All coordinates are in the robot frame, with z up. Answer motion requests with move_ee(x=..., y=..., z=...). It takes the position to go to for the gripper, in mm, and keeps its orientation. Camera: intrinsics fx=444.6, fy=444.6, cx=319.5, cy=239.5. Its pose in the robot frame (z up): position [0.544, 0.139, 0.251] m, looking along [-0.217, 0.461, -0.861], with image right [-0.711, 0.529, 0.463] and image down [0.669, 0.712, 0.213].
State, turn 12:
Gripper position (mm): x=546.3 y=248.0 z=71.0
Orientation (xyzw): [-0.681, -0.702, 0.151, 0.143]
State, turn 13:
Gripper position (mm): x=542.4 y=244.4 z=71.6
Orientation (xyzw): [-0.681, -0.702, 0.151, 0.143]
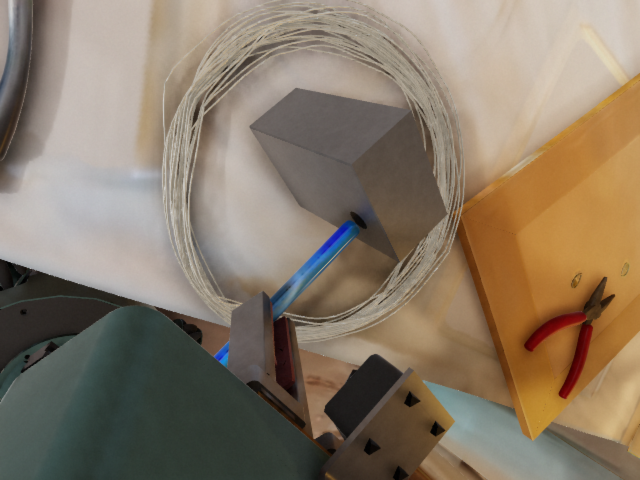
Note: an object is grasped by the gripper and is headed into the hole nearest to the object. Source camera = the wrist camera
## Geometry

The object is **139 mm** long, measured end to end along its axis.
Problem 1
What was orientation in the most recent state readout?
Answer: [-0.681, -0.702, 0.151, 0.143]
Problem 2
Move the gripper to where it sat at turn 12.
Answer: move_ee(x=546.3, y=248.0, z=71.0)
